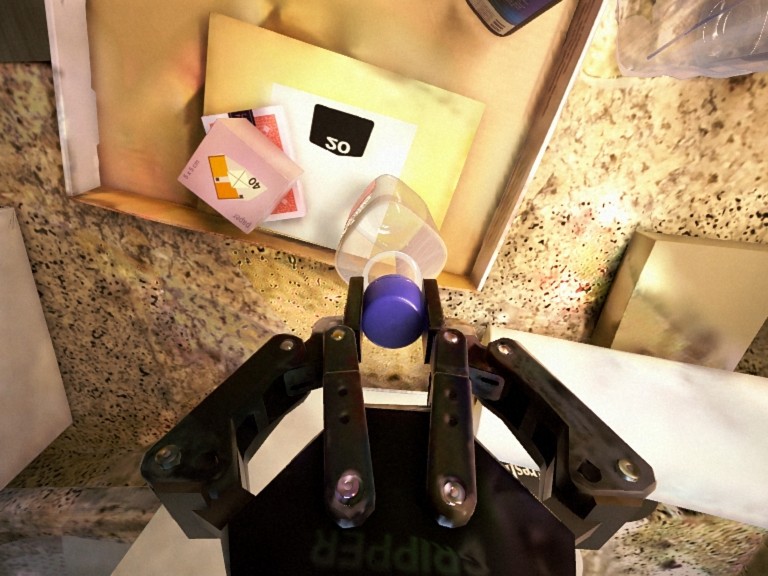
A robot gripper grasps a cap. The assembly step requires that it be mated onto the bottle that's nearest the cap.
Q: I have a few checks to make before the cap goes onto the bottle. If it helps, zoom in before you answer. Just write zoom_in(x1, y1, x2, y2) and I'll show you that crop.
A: zoom_in(310, 250, 420, 360)
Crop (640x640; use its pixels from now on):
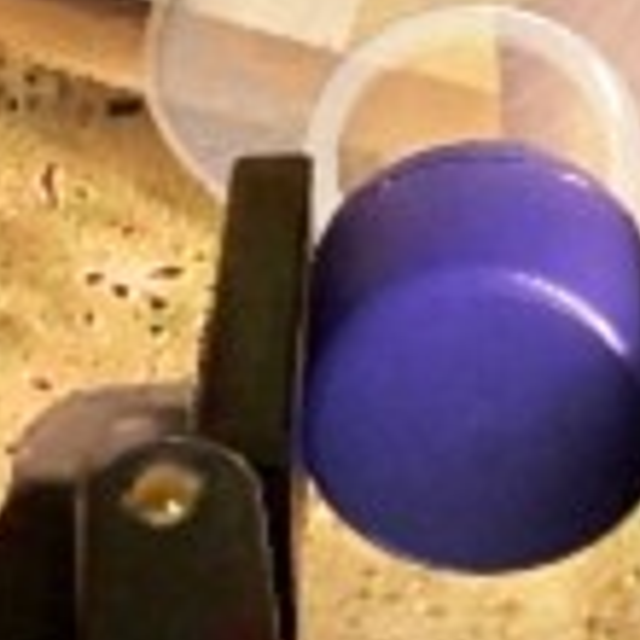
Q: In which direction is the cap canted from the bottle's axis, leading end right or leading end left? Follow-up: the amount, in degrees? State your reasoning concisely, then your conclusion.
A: Leading end at (481, 288)
20 mm back along its center line: (483, 424)
If it were straight, that would be at (486, 410)
The difference has a component of 3.4 px left
At about 13.17 px/mm, that's 3.4 / 13.17 = 0.3 mm
Its rear end leans asin(0.3 / 20) = 1° that way, so its leading end points right
Answer: right, 1°
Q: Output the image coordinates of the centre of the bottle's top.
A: (476, 253)
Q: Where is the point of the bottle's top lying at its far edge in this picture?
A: (481, 367)
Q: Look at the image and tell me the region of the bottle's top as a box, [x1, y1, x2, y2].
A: [348, 135, 606, 365]
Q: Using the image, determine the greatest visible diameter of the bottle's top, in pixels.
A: 262 px
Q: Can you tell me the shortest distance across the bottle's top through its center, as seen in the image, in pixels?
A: 229 px
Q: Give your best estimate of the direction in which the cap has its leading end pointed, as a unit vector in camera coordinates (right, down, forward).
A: [0.01, -0.49, 0.87]
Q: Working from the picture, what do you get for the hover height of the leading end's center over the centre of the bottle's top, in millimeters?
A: 8.3 mm
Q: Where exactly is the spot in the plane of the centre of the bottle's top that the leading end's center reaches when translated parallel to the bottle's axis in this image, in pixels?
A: (479, 244)
